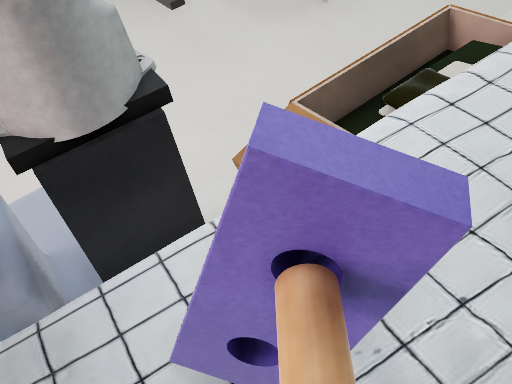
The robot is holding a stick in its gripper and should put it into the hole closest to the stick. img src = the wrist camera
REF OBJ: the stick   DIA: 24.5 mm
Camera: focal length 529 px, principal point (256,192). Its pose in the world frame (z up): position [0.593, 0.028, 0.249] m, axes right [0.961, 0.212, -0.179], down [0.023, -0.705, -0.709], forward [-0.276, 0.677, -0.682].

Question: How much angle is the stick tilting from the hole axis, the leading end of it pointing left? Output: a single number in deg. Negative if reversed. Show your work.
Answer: Leading end at (306,283)
30 mm back along its center line: (313,351)
If it were straight, that would be at (293,354)
The difference has a component of 19.4 px right
At about 2.93 px/mm, that's 19.4 / 2.93 = 6.6 mm
Its tail end leans asin(6.6 / 30) = 13° that way, so its leading end points left
So: 13
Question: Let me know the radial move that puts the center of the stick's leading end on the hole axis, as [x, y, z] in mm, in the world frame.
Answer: [-0.6, 0.0, -0.1]
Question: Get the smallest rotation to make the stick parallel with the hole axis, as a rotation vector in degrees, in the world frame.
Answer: [4, 0, -14]
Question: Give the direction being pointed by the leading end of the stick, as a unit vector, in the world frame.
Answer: [-0.24, 0.97, -0.07]
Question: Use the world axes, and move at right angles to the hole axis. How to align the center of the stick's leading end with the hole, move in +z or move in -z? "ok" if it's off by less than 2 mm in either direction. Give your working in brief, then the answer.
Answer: Move right ≈ -0.6 mm, along [0.98, 0.00, -0.22]
Move away from the camera ≈ 0.3 mm, along [-0.22, 0.00, -0.98]
z: -0.6 × -0.22 + 0.3 × -0.98 = -0.2 mm
So: ok
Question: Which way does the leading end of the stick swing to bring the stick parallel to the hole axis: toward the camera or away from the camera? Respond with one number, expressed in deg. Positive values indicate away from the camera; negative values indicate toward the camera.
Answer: -7
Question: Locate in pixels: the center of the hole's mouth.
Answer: (306,272)
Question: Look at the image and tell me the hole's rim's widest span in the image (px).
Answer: 74 px
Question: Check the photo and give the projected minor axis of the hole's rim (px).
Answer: 43 px
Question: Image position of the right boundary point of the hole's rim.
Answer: (343,280)
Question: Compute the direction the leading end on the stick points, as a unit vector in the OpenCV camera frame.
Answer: [-0.01, -0.64, 0.77]
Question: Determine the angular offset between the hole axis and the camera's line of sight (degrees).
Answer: 55°
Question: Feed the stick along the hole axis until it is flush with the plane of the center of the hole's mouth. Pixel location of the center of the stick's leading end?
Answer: (308,272)
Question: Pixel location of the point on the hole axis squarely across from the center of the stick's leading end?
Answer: (304,283)
